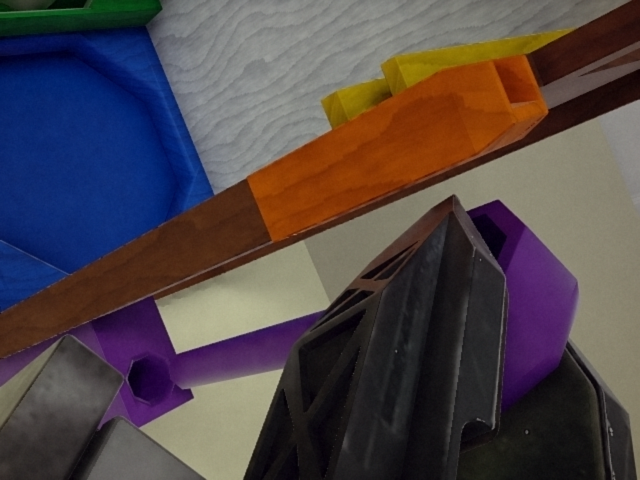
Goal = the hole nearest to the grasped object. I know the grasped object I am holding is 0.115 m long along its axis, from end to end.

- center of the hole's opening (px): (151, 378)
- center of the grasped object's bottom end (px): (181, 371)
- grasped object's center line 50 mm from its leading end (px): (284, 345)
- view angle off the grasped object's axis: 25°
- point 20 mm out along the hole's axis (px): (194, 365)
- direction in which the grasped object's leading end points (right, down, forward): [-0.56, 0.24, 0.79]
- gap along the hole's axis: 7 mm
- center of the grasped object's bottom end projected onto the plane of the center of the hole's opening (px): (166, 375)
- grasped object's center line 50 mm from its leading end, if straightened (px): (310, 334)
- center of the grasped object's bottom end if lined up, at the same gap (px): (166, 373)
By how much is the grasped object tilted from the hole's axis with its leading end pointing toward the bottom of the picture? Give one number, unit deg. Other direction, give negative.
-1
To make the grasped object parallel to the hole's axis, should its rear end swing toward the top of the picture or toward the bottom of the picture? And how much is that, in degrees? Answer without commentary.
up, 1°
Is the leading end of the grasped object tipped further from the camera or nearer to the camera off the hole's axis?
further
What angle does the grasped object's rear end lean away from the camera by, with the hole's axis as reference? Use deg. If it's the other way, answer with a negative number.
-8
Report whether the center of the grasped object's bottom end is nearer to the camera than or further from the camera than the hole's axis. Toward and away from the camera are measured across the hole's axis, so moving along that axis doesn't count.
further
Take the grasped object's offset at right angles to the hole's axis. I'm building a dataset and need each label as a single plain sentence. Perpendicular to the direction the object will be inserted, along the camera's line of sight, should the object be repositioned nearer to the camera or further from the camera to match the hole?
It should be repositioned nearer to the camera.
